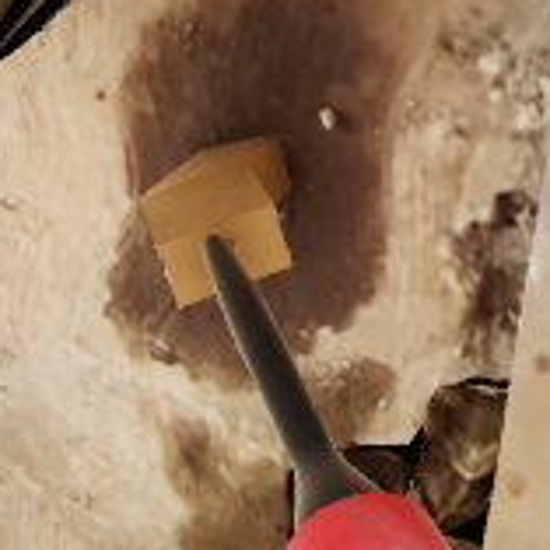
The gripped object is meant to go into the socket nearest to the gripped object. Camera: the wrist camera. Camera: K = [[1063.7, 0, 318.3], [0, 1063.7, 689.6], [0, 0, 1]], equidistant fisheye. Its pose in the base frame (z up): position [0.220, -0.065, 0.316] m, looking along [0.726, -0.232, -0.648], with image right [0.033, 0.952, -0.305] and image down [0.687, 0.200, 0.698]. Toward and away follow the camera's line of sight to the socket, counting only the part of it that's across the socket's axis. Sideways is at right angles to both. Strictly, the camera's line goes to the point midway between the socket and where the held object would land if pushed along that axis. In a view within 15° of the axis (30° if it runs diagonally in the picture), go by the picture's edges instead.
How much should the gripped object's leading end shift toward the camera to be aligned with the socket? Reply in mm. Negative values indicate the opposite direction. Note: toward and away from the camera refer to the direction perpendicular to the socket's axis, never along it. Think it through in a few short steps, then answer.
Leading end at [211, 238], socket at [220, 253]
Gap along the axis ≈ 3.5 mm
Pushed straight in, it lands at [209, 234]
Its miss has a component of 21.9 px toward the camera
Scale that way ≈ 3.03 px/mm
Offset = 21.9 / 3.03 = 7.2 mm
Answer: -7.2

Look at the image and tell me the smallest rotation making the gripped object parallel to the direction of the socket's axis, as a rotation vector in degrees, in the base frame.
[1, -3, 2]

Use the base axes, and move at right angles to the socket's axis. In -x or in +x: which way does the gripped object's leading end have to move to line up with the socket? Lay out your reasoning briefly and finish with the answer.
Move right ≈ 0.3 mm, along [-0.32, 0.80, -0.51]
Move away from the camera ≈ 7.2 mm, along [0.95, 0.27, -0.17]
x: 0.3 × -0.32 + 7.2 × 0.95 = 6.7 mm
Answer: +x

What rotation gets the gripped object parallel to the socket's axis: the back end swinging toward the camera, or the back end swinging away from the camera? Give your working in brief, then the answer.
If it were straight, the gripped object would be seen about 23° from end-on
It's seen about 27° from end-on
Its back end leans 27 - 23 = 4° away from the camera, so its leading end points toward the camera
Answer: toward

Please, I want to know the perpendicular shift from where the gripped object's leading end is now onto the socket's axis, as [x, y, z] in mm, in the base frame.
[6.7, 2.2, -1.4]

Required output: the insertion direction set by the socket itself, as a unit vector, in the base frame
[0.00, -0.54, -0.84]

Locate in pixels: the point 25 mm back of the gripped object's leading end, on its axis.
[229, 275]

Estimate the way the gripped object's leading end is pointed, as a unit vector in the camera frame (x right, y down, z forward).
[-0.27, -0.74, 0.62]

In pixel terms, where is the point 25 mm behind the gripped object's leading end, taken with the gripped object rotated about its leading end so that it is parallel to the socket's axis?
[227, 270]
